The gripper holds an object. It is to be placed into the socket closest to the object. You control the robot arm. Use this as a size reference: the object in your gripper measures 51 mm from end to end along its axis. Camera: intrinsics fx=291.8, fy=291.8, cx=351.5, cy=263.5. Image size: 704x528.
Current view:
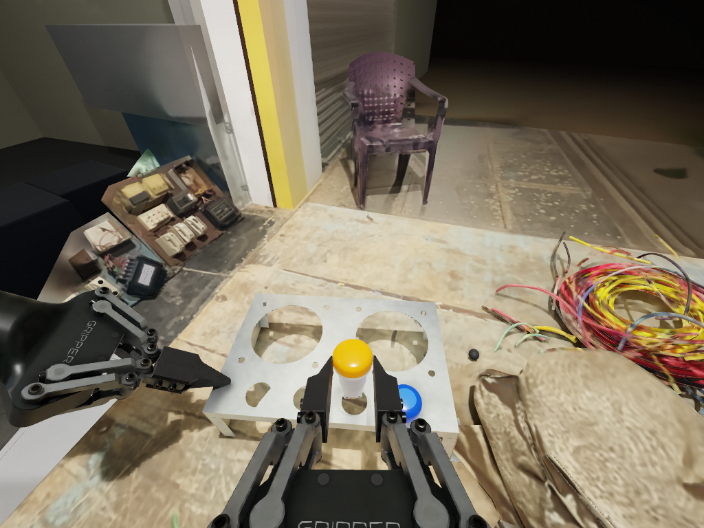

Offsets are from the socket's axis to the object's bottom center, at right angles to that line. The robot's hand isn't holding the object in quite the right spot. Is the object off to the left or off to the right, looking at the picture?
It's off to the left.
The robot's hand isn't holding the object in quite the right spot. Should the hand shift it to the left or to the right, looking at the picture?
It should shift it to the right.
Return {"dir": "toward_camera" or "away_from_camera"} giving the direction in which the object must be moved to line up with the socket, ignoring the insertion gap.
{"dir": "away_from_camera"}
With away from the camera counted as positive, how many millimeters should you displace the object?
2.7 mm
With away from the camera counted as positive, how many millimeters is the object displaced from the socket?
-2.7 mm
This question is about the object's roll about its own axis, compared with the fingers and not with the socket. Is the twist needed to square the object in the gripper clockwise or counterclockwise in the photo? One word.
clockwise
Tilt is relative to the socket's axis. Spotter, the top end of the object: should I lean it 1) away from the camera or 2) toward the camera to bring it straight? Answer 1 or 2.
2
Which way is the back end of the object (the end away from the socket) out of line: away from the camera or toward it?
Away from the camera
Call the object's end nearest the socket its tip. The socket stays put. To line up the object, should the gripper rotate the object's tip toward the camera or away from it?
Rotate the tip 4° away from the camera.
